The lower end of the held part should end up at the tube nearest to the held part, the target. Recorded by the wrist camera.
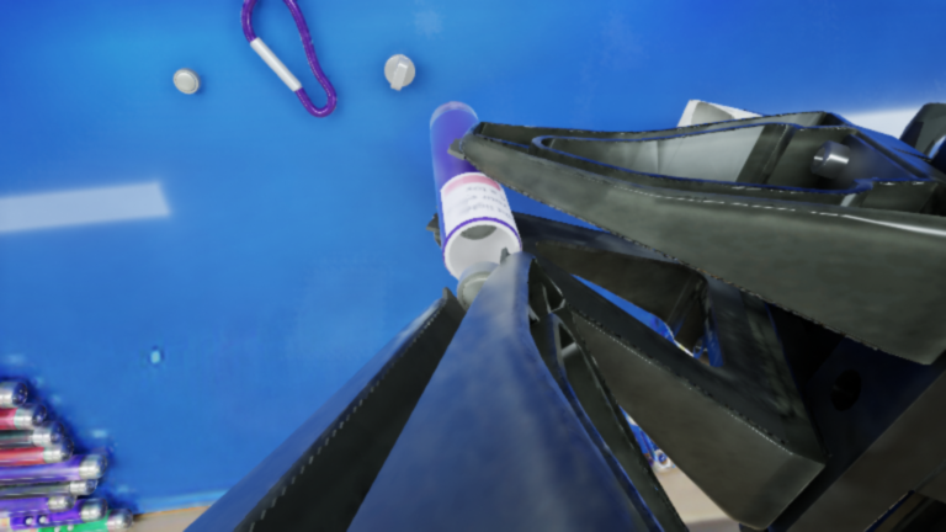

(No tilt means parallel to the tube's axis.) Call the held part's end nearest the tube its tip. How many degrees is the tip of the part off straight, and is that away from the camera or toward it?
8°, away from the camera
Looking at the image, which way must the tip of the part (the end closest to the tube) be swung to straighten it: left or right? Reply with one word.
left
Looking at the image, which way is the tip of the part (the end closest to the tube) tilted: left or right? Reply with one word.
right
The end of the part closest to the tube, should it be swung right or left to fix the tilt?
It should be swung left.
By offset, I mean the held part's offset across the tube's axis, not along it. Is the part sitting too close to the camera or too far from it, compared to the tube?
Too far
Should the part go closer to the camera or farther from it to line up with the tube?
Closer
